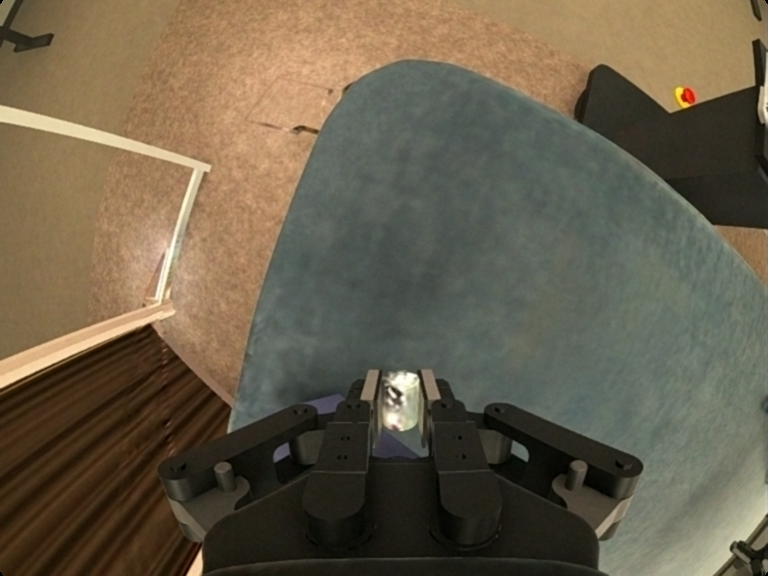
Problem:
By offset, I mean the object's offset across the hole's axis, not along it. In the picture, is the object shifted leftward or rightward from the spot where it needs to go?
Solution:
It's shifted leftward.
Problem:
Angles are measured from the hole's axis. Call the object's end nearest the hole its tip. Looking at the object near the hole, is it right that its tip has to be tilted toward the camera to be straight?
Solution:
Yes
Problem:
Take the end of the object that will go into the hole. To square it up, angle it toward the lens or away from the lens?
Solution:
Toward the lens
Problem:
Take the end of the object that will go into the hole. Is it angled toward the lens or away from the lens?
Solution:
Away from the lens
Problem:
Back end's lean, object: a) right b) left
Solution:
b
